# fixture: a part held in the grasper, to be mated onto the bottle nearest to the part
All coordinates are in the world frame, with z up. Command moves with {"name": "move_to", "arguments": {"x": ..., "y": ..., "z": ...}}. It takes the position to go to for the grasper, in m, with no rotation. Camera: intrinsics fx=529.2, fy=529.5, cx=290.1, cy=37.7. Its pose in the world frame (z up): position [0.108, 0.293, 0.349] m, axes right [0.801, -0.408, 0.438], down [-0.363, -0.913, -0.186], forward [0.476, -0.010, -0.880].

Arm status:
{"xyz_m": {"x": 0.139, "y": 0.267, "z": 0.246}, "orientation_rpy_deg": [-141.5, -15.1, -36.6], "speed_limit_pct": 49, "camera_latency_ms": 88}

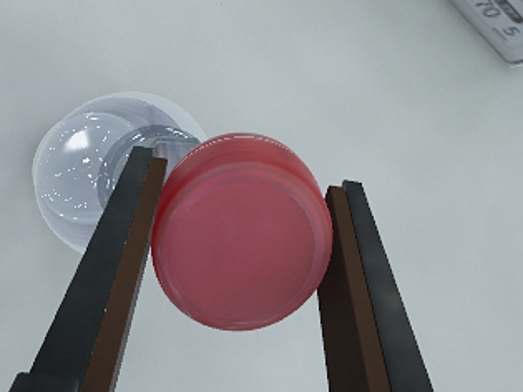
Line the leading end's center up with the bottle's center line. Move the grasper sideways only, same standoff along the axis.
{"name": "move_to", "arguments": {"x": 0.137, "y": 0.271, "z": 0.246}}

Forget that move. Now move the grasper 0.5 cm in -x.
{"name": "move_to", "arguments": {"x": 0.134, "y": 0.267, "z": 0.246}}

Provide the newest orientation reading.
[-141.5, -15.1, -36.6]
